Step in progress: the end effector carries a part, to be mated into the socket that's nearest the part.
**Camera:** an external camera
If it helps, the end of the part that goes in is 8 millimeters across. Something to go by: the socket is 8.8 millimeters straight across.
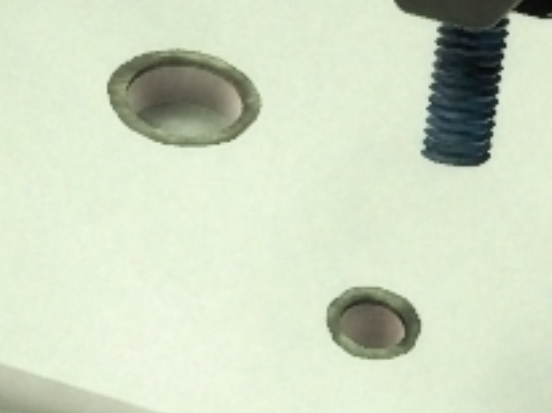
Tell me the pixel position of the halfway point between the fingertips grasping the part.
(485, 14)
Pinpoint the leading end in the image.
(455, 156)
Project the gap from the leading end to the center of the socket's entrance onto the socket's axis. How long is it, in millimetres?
32.3 mm
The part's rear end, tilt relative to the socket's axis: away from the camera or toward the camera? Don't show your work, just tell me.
away
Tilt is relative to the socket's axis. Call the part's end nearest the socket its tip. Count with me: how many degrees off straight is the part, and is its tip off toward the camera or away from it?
24 degrees, toward the camera.
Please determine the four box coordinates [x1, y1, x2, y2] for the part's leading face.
[420, 146, 490, 168]
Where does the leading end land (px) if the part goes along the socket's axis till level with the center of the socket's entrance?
(405, 336)
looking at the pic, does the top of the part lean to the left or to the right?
left
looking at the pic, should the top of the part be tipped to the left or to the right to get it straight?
right
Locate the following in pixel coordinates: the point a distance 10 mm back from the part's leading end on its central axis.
(467, 71)
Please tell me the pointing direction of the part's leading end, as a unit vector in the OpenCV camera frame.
[-0.14, 0.90, 0.41]
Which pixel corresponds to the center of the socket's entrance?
(373, 323)
